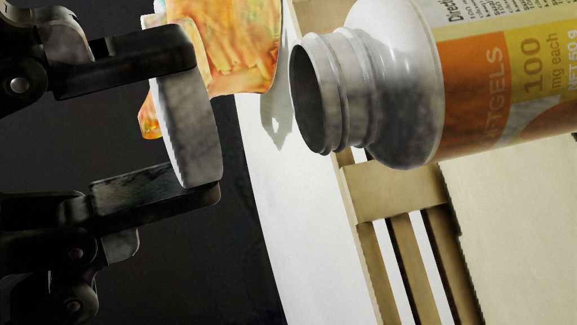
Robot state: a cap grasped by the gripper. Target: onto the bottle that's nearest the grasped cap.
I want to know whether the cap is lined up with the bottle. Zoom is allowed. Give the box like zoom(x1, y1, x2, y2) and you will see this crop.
zoom(140, 0, 370, 230)
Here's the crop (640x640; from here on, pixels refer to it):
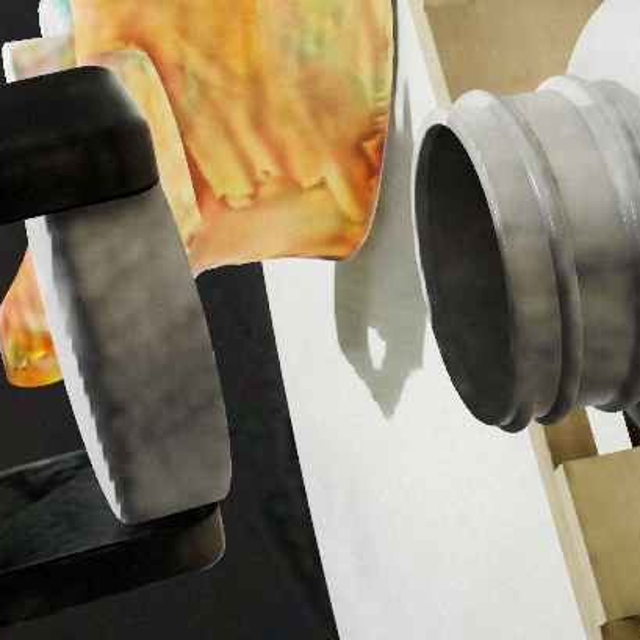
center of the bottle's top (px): (458, 269)
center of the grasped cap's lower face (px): (171, 316)
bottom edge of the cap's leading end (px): (220, 498)
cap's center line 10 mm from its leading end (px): (80, 340)
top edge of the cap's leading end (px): (121, 130)
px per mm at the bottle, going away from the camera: 2.5
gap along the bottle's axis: 31.3 mm
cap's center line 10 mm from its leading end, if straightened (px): (79, 334)
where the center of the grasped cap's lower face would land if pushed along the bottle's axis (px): (447, 264)
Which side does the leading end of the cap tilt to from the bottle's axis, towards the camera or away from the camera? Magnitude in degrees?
2° away
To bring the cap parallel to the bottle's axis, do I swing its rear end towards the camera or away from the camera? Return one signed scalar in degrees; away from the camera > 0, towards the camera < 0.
2
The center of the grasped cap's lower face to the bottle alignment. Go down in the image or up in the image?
down
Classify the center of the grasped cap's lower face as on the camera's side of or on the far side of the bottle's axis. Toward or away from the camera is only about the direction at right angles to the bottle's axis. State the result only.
far side
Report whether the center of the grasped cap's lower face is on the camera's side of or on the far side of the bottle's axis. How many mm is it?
4.2 mm to the far side
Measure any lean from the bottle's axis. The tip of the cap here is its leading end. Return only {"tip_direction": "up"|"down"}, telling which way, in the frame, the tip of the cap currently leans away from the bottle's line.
{"tip_direction": "up"}
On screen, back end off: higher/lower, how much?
Lower, 4°
